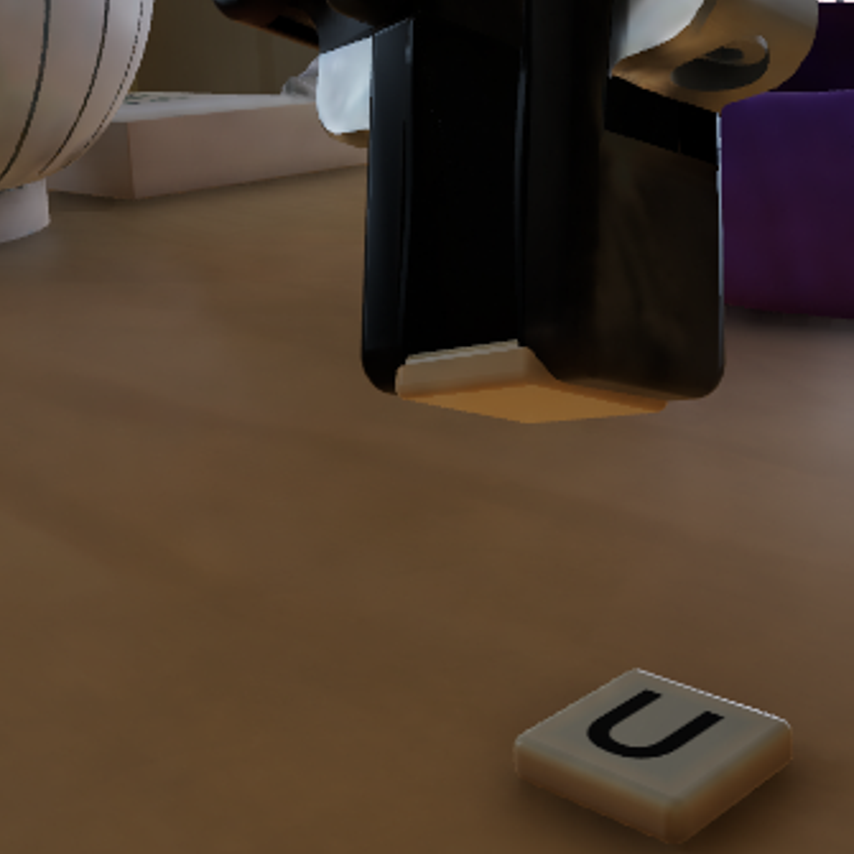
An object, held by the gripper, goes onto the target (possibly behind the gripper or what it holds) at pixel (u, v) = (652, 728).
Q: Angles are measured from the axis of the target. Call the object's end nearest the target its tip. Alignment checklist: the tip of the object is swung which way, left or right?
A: left
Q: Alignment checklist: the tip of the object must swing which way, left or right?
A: right
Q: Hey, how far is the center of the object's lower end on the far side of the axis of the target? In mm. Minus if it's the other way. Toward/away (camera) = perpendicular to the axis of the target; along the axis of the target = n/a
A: 7.7
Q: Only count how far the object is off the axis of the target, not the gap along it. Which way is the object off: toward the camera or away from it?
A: Away from the camera, 7.7 mm.
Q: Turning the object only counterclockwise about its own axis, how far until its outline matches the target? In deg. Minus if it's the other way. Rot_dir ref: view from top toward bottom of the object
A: 2
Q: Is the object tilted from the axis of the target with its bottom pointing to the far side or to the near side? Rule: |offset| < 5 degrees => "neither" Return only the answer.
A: near side
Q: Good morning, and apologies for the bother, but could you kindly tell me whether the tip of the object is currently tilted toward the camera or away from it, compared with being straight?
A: Toward
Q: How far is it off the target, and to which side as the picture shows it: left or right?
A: 9.9 mm to the left
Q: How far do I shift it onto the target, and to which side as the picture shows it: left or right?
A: 9.9 mm to the right
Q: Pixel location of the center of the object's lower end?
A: [530, 405]
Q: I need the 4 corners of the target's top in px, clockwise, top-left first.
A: [505, 736], [633, 662], [800, 719], [676, 808]
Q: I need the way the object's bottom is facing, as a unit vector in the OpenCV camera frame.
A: [-0.06, 0.97, -0.25]
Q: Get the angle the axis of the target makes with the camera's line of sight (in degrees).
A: 62 degrees
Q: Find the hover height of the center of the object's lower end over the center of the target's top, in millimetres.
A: 28.4 mm
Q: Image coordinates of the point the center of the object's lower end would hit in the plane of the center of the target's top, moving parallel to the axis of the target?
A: [544, 690]
